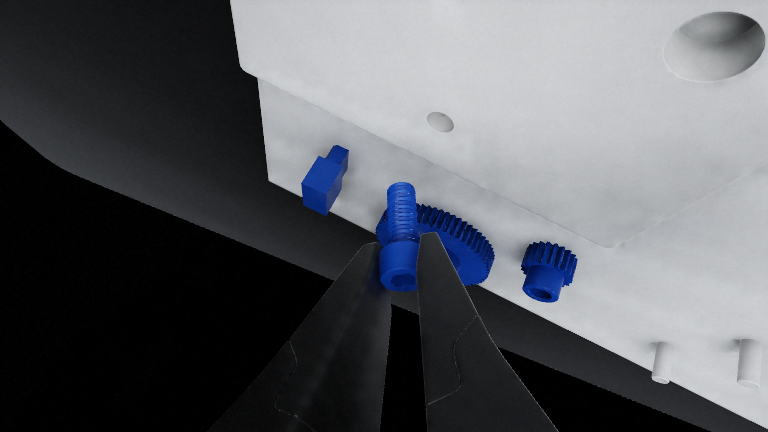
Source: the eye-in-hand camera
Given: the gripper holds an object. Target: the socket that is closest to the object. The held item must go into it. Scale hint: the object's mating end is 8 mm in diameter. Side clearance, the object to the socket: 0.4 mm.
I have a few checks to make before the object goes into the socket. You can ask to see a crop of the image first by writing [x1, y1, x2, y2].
[290, 30, 570, 310]
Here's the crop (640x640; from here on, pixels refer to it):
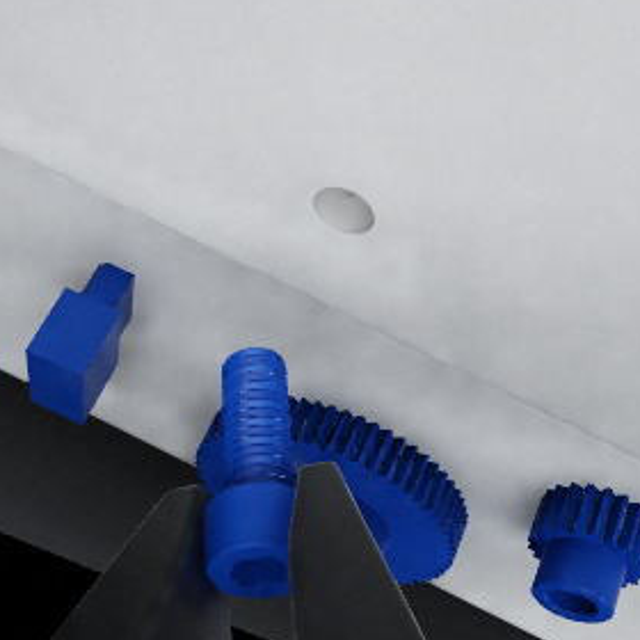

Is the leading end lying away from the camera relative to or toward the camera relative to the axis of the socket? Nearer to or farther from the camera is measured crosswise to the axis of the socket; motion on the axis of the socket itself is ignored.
toward

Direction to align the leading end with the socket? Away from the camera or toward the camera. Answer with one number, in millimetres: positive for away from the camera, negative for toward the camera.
5

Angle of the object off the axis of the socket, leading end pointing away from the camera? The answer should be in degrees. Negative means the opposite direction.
12

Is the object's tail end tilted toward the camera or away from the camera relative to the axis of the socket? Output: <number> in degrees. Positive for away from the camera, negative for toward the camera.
-12

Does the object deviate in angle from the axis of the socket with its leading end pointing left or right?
left

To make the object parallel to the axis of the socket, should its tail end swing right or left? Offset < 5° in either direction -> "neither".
left

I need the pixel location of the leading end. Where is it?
(254, 368)

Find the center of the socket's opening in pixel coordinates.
(342, 212)

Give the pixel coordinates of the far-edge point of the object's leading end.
(247, 387)

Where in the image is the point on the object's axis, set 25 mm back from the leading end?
(261, 547)

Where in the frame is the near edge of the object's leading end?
(261, 347)

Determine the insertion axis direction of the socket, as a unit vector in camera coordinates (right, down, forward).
[0.41, -0.80, 0.44]

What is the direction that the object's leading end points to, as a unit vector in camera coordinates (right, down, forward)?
[-0.01, -0.82, 0.58]

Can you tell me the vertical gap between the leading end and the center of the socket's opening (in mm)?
32 mm

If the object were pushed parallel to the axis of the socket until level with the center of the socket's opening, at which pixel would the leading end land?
(345, 187)
